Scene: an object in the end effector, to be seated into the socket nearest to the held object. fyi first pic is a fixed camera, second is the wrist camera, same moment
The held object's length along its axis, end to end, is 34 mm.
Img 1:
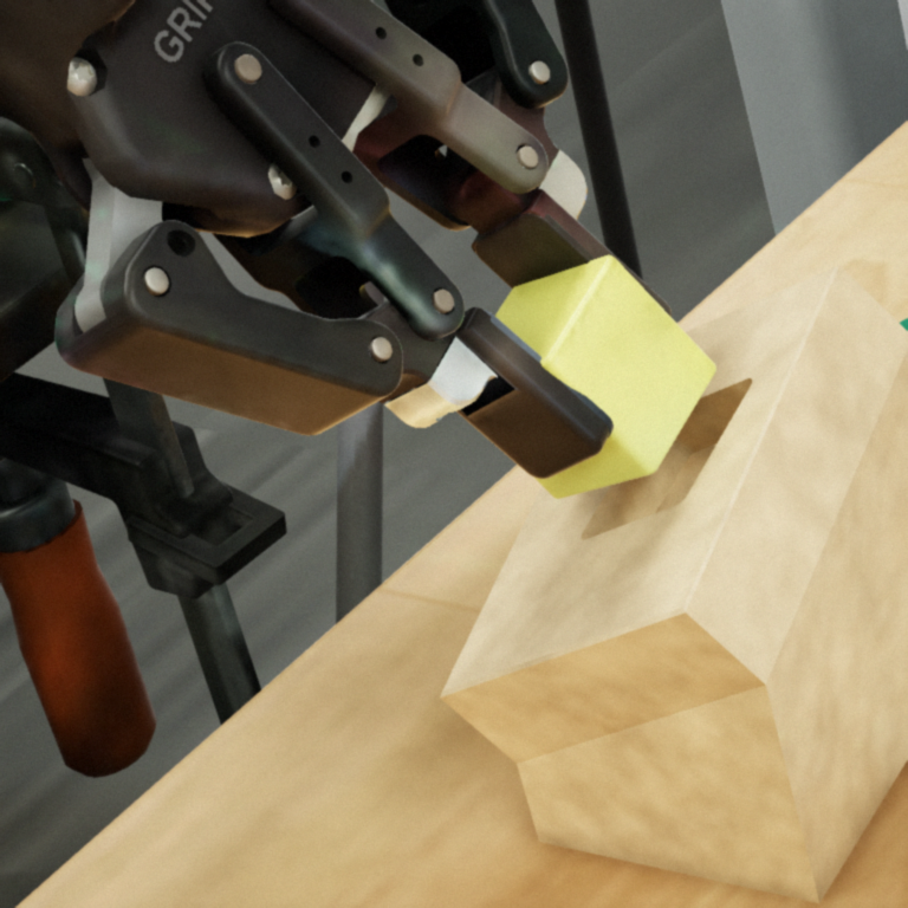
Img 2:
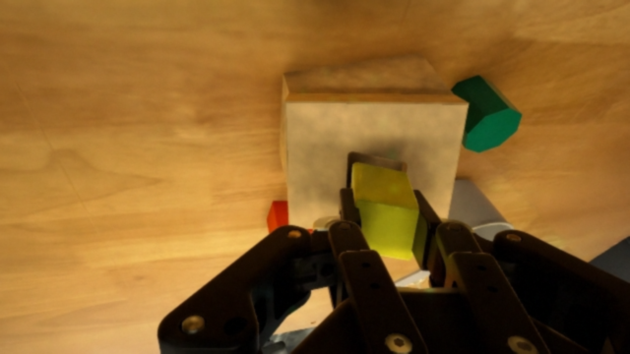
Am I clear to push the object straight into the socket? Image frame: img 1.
Not yet. Tilt the object's rear end 3 deg down in the image and 5 deg farther from the camera, pivoting on its leading end. Then guide it straight in.
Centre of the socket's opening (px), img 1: (666, 459)
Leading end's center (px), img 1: (636, 434)
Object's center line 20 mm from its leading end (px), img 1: (573, 368)
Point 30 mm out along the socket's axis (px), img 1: (562, 364)
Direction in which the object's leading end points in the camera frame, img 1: [0.64, 0.64, 0.43]
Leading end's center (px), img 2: (377, 190)
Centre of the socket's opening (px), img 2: (375, 184)
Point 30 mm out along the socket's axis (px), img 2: (383, 211)
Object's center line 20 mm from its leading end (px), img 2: (382, 212)
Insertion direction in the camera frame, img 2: [0.04, -0.41, 0.91]
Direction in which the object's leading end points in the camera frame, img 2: [0.05, -0.50, 0.87]
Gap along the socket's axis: 8.3 mm
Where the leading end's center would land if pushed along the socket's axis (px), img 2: (375, 183)
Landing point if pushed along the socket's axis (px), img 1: (665, 460)
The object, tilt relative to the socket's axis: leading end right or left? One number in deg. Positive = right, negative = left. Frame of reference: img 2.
2
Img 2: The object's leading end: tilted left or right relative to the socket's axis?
Right
